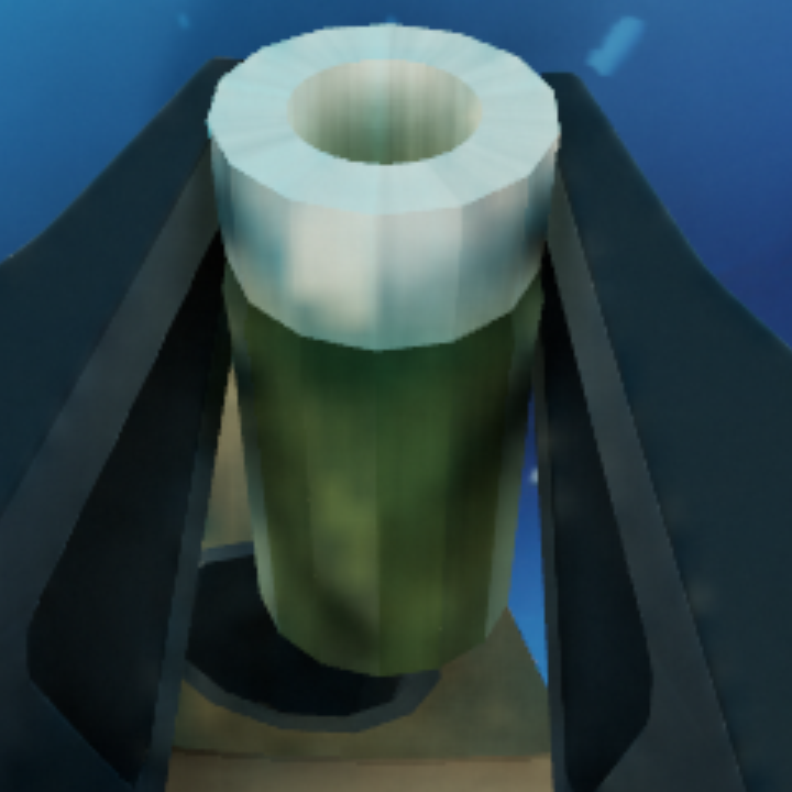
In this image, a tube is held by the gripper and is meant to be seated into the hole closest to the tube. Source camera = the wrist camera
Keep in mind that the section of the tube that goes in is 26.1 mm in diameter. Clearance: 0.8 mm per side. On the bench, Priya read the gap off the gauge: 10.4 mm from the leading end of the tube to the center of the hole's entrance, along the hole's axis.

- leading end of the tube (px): (385, 580)
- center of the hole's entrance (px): (294, 631)
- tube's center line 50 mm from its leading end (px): (382, 245)
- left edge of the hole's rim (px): (172, 589)
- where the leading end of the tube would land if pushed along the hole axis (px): (361, 643)
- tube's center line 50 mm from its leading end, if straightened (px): (516, 183)

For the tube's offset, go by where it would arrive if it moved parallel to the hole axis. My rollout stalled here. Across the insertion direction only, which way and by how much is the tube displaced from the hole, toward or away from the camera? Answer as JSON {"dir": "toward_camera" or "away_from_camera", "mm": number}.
{"dir": "away_from_camera", "mm": 1}

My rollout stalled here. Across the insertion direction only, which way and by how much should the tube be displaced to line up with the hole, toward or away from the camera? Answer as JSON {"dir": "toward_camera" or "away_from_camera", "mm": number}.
{"dir": "toward_camera", "mm": 1}

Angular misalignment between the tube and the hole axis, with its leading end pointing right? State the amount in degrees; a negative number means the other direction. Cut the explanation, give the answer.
11

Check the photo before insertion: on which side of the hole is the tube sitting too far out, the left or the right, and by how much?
The right, 7 mm

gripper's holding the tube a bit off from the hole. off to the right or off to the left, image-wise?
to the right

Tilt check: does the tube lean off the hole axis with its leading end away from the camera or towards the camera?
away

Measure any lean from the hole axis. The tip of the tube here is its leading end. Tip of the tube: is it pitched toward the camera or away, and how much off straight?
Away, 18°
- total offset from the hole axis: 7 mm
